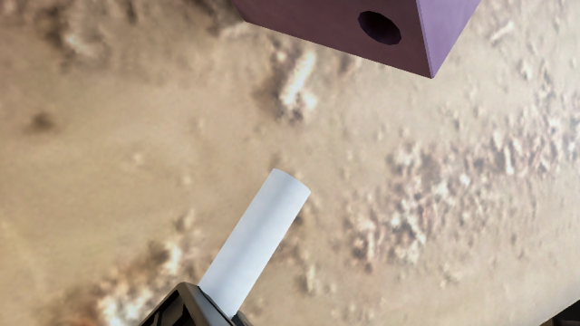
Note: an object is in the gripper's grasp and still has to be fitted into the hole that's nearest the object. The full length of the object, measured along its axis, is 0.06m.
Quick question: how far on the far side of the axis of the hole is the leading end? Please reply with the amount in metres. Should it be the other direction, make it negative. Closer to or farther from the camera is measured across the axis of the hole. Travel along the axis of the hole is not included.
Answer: -0.0005
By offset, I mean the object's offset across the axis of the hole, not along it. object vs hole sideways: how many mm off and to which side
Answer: 1.8 mm, right
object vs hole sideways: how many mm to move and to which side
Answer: 1.8 mm, left
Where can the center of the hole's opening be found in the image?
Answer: (379, 28)
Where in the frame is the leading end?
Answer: (291, 181)
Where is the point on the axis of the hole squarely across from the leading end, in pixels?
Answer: (283, 176)
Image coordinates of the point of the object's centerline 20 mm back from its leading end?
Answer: (228, 280)
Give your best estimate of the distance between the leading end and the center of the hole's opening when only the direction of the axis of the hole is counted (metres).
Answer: 0.0339 m
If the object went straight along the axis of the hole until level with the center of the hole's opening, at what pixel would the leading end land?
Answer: (387, 32)
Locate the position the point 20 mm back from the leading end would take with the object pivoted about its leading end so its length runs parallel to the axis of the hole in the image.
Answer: (227, 280)
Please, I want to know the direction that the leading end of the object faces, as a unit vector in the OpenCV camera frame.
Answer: [0.53, -0.82, 0.22]
